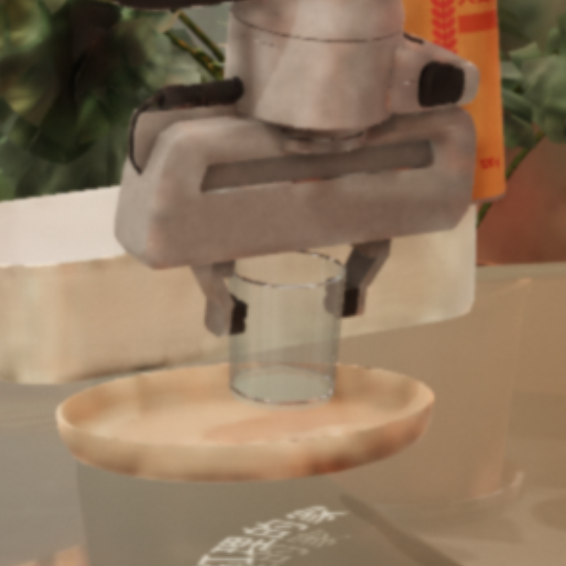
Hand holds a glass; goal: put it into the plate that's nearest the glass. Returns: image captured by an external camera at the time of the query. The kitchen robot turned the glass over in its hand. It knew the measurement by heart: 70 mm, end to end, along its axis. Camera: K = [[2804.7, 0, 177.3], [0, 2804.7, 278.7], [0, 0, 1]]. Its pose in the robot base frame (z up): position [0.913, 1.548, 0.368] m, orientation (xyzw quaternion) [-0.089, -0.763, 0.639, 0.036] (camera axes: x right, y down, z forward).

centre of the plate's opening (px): [243, 401]
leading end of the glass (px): [281, 393]
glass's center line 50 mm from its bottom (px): [285, 304]
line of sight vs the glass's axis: 69 degrees
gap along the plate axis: 5.1 mm
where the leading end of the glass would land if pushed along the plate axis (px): [282, 402]
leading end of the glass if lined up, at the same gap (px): [243, 392]
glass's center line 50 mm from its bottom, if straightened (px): [276, 300]

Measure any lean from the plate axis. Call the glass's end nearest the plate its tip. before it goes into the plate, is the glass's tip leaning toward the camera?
no

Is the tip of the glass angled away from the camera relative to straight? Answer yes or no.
yes

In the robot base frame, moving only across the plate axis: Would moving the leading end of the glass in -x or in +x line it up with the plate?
+x

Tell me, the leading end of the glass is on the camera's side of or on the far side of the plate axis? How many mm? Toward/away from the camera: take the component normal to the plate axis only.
Can't tell exactly from this view: somewhere between 13.0 mm to the camera's side and 6.0 mm to the far side. A closer look or another angle would help.

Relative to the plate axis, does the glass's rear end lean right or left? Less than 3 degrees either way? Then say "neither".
right

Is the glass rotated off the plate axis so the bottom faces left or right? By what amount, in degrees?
left, 5 degrees

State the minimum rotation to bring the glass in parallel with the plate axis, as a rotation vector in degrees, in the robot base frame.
[9, 3, 0]

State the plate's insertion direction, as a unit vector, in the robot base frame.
[0.00, 0.00, -1.00]
